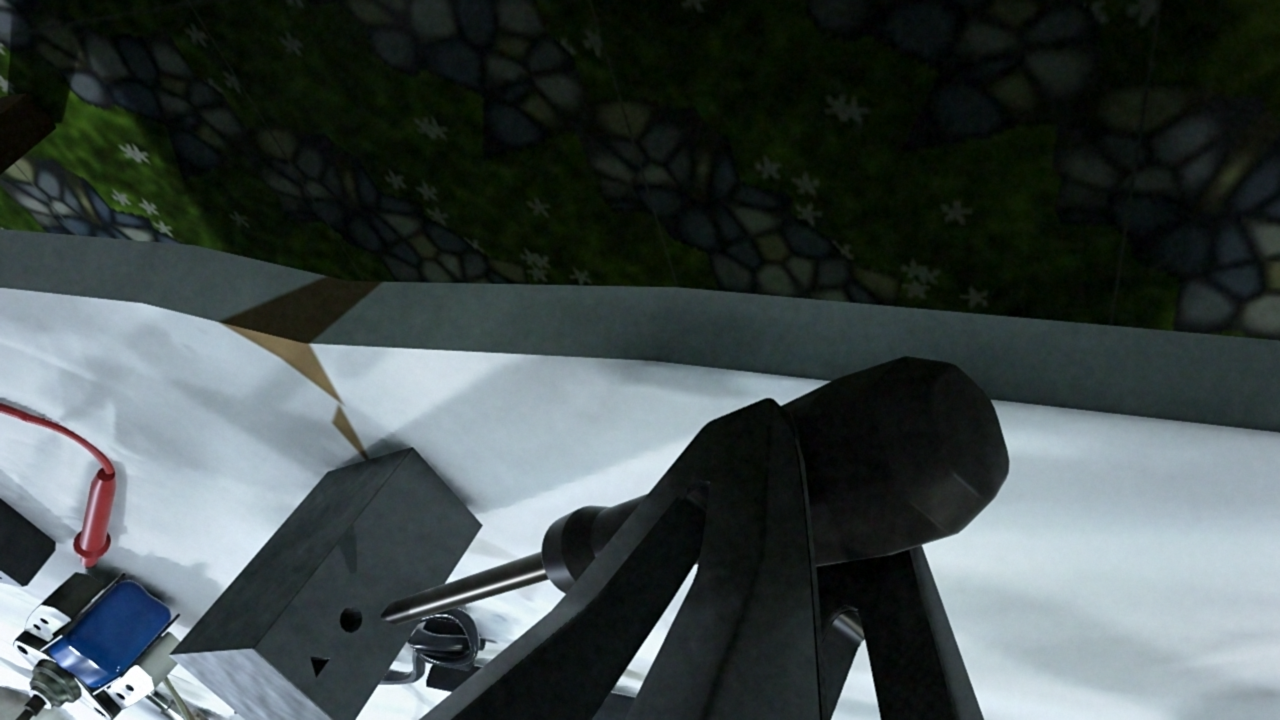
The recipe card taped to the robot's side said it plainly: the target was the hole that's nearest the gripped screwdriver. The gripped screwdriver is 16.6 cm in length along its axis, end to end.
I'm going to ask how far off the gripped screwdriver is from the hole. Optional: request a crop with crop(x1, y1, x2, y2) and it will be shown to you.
crop(300, 550, 450, 700)
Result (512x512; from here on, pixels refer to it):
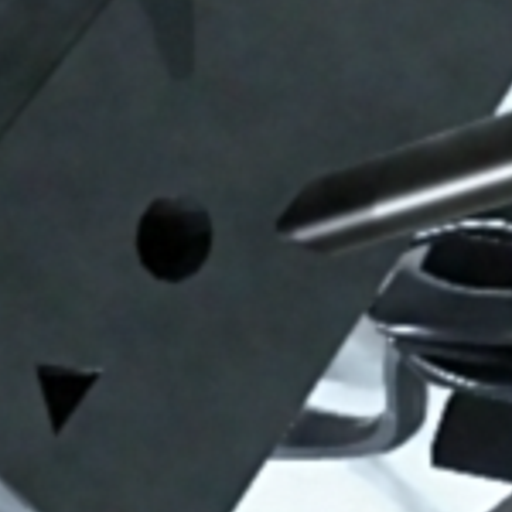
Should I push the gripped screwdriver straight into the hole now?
Not yet. Swing the gripped screwdriver's tail end 5.4° down in the image and 8.5° farther from the camera, pivoting on its leading end. Move the gripped screwdriver 2.4 mm closer to the camera. Then guide it straight in.
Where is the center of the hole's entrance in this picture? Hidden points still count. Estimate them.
[174, 237]
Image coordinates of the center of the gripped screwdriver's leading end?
[287, 227]
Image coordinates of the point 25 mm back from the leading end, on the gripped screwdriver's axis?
[451, 174]
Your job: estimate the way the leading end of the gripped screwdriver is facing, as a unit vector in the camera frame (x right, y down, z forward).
[-0.64, 0.34, 0.69]
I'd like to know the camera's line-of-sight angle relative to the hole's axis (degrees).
32.4°
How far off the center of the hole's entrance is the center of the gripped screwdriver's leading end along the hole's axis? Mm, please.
11.0 mm
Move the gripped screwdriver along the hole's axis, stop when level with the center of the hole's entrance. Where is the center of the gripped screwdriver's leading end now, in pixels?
[202, 236]
